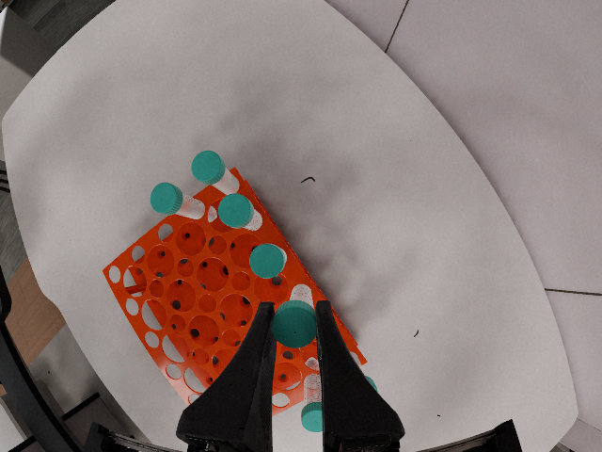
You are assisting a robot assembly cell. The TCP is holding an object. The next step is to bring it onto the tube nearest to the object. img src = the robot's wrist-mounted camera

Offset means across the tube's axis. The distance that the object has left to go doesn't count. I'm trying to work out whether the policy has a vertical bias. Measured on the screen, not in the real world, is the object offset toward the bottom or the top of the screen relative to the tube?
Top
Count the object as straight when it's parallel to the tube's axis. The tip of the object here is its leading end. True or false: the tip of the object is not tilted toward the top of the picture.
False
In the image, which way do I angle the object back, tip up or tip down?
Tip down
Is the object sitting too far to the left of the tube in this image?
Yes
